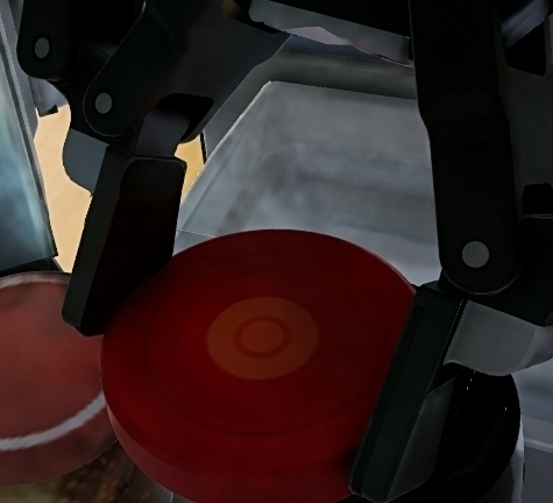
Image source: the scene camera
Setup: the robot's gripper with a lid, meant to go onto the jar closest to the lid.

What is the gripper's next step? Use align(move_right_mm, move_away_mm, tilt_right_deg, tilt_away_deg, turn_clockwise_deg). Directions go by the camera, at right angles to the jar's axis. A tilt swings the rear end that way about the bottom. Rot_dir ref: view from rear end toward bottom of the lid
align(16.7, 1.2, 1, -1, 0)
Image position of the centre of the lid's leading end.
x=267, y=374
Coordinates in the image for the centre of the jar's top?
x=353, y=374
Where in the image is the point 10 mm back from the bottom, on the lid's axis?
x=262, y=340
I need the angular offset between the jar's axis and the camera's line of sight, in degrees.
39°
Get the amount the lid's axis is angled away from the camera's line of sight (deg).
40°
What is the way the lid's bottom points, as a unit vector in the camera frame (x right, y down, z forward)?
[0.16, 0.73, 0.67]
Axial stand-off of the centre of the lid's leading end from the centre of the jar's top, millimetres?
2.6 mm
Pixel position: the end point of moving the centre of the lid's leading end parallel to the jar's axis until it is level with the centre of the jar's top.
x=267, y=382
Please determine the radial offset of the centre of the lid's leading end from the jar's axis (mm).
16.8 mm
